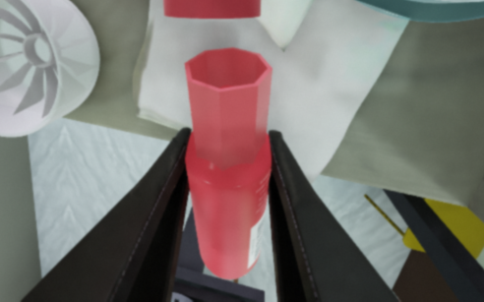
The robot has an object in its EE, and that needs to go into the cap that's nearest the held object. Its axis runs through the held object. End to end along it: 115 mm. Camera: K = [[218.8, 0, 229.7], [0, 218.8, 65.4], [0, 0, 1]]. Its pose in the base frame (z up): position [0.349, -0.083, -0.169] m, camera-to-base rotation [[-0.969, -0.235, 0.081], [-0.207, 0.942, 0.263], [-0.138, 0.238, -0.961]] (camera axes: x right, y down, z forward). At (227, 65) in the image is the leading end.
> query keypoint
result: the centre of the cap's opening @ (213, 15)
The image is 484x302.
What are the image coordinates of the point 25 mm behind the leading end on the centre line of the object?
(228, 123)
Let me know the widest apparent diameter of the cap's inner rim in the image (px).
90
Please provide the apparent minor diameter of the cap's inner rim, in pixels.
6
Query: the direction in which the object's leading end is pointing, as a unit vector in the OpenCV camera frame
[-0.01, -0.87, -0.49]
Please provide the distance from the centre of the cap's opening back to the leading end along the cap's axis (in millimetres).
15.0
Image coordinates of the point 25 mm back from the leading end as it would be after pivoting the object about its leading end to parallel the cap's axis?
(227, 133)
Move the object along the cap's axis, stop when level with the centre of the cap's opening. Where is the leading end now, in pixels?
(227, 17)
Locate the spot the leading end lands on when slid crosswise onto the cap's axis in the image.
(213, 55)
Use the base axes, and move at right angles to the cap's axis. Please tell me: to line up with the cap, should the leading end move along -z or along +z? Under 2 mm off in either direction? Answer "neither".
-z
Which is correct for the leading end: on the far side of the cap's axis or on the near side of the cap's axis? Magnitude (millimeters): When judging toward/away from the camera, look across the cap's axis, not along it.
Hard to tell from this view: somewhere between 18.0 mm to the near side and 5.0 mm to the far side. I'd look again from closer, or from another side.
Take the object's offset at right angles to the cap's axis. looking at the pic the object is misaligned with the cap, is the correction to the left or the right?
to the left
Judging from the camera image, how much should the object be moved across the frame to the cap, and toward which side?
4.7 mm toward the left
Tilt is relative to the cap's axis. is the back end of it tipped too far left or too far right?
right
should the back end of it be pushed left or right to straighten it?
left
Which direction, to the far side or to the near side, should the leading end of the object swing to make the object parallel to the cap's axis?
Far side
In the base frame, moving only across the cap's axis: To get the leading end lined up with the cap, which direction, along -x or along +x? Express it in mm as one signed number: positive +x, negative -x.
7.1
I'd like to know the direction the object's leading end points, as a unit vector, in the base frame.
[0.17, -0.95, 0.27]
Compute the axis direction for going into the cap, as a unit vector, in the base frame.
[0.20, -0.98, 0.04]
